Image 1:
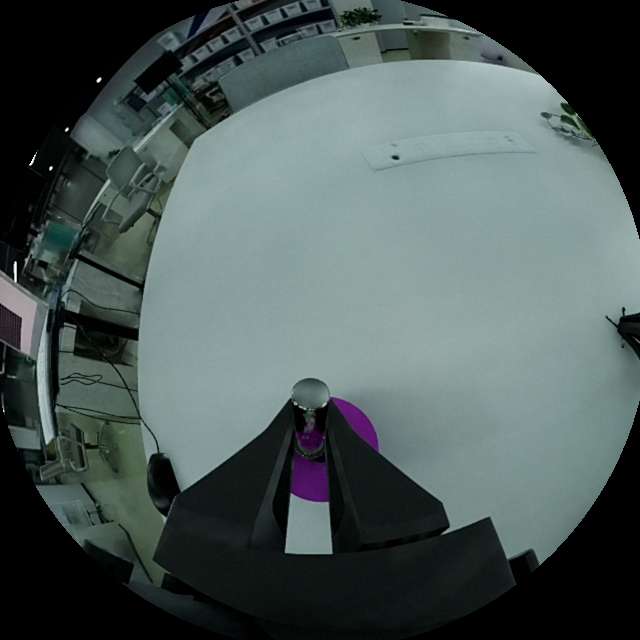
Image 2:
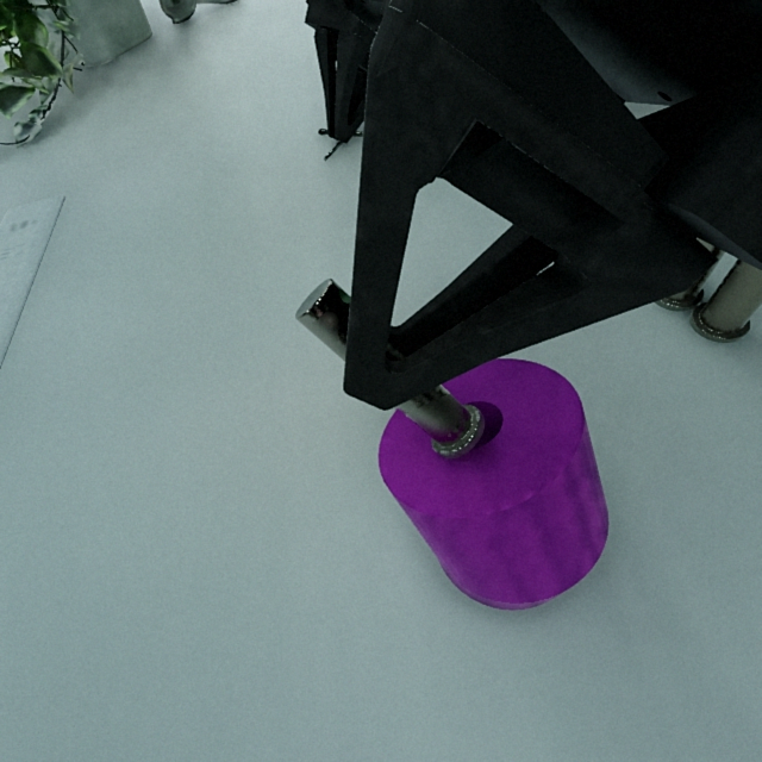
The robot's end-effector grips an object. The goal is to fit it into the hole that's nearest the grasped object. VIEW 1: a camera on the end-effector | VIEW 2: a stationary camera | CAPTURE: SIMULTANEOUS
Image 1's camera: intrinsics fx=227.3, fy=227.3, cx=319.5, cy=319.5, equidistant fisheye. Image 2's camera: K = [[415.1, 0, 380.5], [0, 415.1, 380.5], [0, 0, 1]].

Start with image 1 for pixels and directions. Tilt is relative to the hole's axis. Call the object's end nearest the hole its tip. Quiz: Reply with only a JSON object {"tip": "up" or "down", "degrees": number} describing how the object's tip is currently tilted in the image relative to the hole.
{"tip": "down", "degrees": 17}
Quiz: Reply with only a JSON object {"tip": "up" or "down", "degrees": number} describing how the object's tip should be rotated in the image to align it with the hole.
{"tip": "up", "degrees": 17}
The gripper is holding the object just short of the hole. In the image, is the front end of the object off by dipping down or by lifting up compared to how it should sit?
down
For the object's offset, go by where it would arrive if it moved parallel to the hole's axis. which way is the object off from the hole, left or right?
left
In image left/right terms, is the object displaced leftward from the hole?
Yes
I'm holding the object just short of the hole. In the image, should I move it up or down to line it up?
down
